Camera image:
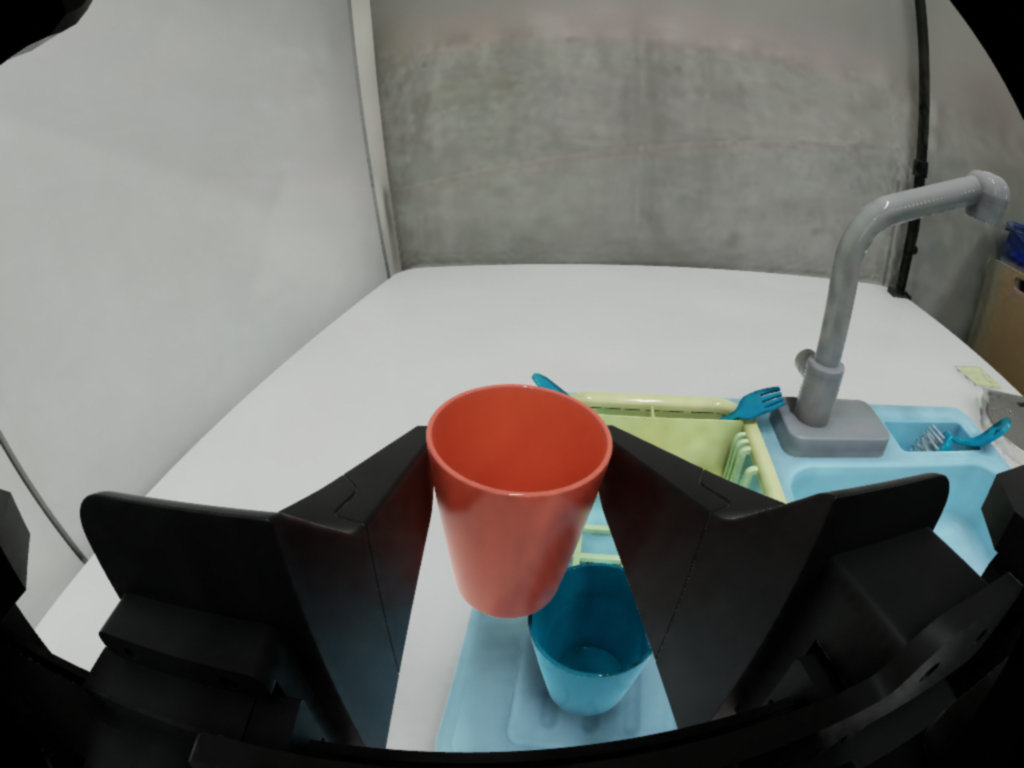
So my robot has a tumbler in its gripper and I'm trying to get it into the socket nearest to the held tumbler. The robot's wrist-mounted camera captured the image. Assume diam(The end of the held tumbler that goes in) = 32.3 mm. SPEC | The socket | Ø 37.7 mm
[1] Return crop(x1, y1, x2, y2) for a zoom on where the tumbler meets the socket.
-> crop(190, 238, 720, 768)
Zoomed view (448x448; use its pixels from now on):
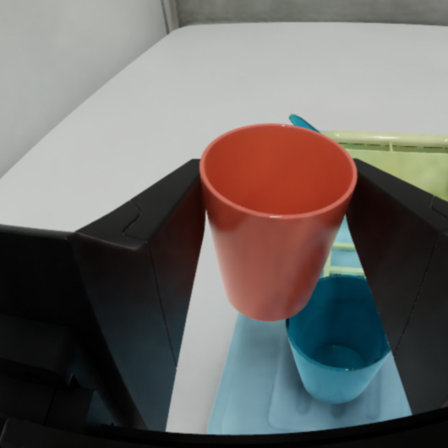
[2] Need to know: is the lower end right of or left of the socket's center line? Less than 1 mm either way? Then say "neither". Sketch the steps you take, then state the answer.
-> Lower end at (267, 285), socket at (343, 319)
Gap along the axis ≈ 10.1 mm
Pushed straight in, it lands at (270, 300)
Its miss has a component of 73.6 px left
Scale that way ≈ 2.81 px/mm
Offset = 73.6 / 2.81 = 26.2 mm
=> Left
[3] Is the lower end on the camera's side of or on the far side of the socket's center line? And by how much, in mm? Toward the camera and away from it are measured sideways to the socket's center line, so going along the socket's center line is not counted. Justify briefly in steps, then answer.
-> Lower end at (267, 285), socket at (343, 319)
Gap along the axis ≈ 10.1 mm
Pushed straight in, it lands at (270, 300)
Its miss has a component of 20.5 px away from the camera
Scale that way ≈ 2.31 px/mm
Offset = 20.5 / 2.31 = 8.9 mm
=> Far side, 8.9 mm
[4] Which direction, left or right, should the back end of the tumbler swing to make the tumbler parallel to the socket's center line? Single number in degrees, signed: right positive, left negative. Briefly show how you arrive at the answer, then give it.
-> Lower end at (267, 285)
50 mm back along its center line: (278, 172)
If it were straight, that would be at (252, 173)
The difference has a component of 25.6 px right
At about 3.81 px/mm, that's 25.6 / 3.81 = 6.7 mm
Its back end leans asin(6.7 / 50) = 8° that way, so its lower end points left
=> -8
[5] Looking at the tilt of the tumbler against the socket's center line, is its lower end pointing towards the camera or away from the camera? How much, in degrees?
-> Towards, 1°
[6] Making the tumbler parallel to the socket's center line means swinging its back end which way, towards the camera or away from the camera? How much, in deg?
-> Towards, 1°
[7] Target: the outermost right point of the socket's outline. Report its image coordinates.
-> (397, 314)
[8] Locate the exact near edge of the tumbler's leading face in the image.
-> (265, 322)
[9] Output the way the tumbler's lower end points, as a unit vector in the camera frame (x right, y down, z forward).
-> [-0.06, 0.86, 0.50]
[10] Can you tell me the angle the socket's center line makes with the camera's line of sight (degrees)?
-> 30°
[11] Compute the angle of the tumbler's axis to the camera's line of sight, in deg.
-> 36°
